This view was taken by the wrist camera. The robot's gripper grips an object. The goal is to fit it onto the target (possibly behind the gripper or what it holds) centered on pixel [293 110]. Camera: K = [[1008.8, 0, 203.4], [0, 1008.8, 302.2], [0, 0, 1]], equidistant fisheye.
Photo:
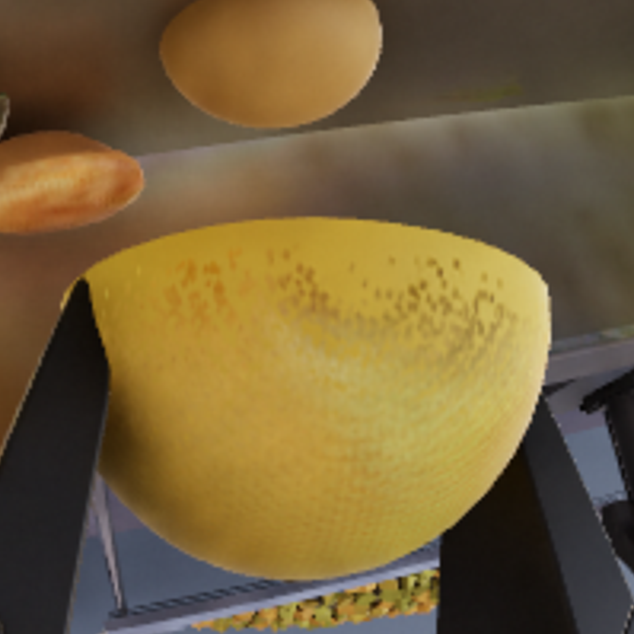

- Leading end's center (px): (307, 326)
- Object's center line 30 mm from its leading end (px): (298, 577)
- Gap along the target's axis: 32.1 mm
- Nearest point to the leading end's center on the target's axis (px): (353, 329)
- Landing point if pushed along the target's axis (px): (247, 98)
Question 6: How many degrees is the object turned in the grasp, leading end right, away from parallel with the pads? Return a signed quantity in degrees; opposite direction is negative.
0.3
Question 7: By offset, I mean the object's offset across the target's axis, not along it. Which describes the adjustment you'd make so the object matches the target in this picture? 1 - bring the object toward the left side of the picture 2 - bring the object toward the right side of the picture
2
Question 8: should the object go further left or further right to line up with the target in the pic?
further right
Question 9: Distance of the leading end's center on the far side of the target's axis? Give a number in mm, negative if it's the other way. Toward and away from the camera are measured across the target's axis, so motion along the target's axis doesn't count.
-6.4
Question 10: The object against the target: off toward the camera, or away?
toward the camera
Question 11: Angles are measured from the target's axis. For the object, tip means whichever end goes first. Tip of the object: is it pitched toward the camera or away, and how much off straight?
Away, 5.5°
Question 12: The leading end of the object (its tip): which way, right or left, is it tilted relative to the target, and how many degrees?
Right, 14.6°
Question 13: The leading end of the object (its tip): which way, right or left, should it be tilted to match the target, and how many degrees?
Left, 14.6°
